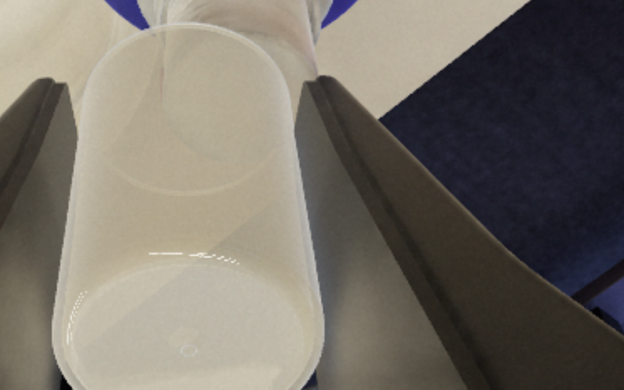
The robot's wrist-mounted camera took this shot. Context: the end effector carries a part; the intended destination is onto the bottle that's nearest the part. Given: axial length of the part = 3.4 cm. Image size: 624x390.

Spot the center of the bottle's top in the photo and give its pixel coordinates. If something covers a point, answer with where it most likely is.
[242, 105]
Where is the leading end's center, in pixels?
[186, 113]
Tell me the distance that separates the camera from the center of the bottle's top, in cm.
10.7 cm
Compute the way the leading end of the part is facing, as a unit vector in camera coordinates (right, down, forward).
[-0.04, -0.56, 0.83]
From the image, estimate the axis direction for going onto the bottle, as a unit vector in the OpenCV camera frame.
[-0.03, -0.58, 0.81]
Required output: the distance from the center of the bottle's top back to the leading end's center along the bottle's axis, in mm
1.6
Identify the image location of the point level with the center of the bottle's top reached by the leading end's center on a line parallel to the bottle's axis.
[187, 105]
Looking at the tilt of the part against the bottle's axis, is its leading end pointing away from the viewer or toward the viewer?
Away
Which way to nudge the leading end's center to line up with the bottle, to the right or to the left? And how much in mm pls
5.9 mm right
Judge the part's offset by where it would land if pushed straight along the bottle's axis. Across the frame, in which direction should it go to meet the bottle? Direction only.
right
